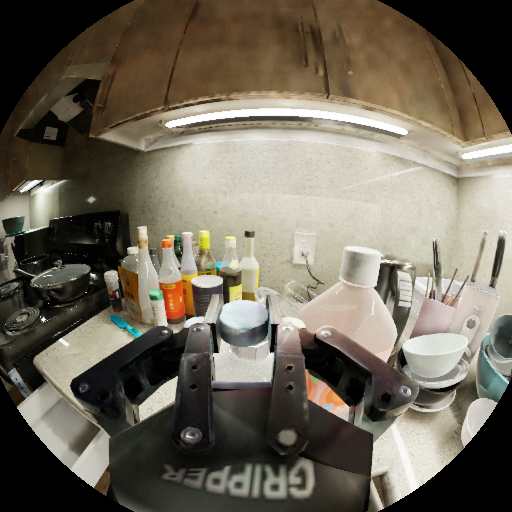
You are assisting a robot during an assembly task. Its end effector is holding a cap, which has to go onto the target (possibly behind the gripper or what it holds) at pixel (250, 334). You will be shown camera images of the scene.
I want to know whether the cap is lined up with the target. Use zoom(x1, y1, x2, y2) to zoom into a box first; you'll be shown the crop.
zoom(190, 290, 290, 390)
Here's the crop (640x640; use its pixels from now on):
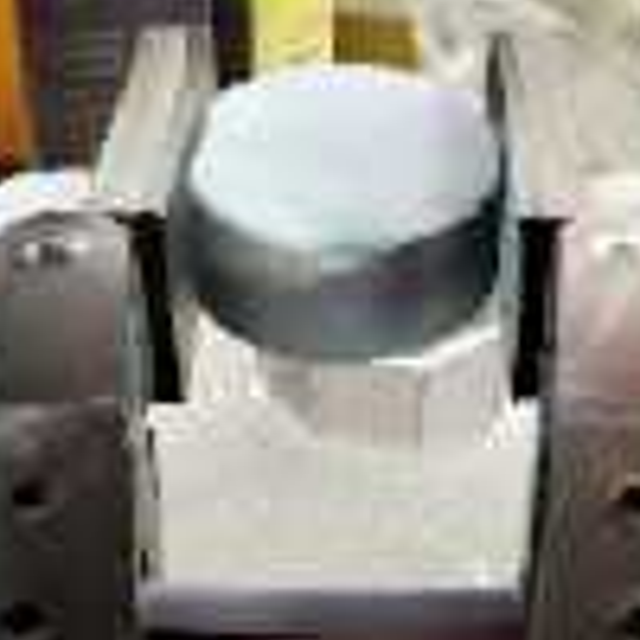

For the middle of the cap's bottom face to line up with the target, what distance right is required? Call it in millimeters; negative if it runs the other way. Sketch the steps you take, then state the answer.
Lower end at (340, 258), target at (388, 287)
Gap along the axis ≈ 2.1 mm
Pushed straight on, it lands at (340, 274)
Its miss has a component of 47.5 px left
Scale that way ≈ 9.81 px/mm
Offset = 47.5 / 9.81 = 4.8 mm
=> 4.8

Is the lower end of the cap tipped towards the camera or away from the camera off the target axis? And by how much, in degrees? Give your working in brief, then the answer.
Lower end at (340, 258)
10 mm back along its center line: (340, 181)
If it were straight, that would be at (341, 176)
The difference has a component of 4.4 px towards the camera
At about 5.28 px/mm, that's 4.4 / 5.28 = 0.8 mm
Its top leans asin(0.8 / 10) = 5° that way, so its lower end points away from the camera
=> Away, 5°

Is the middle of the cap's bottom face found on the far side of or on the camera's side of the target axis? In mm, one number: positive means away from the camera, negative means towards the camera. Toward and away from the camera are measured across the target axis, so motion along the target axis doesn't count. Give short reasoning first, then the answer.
Lower end at (340, 258), target at (388, 287)
Gap along the axis ≈ 2.1 mm
Pushed straight on, it lands at (340, 274)
Its miss has a component of 11.7 px away from the camera
Scale that way ≈ 5.67 px/mm
Offset = 11.7 / 5.67 = 2.1 mm
=> 2.1
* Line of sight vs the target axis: 53°
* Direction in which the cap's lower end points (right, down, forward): [-0.03, 0.95, 0.31]
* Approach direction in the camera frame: [-0.04, 0.97, 0.23]
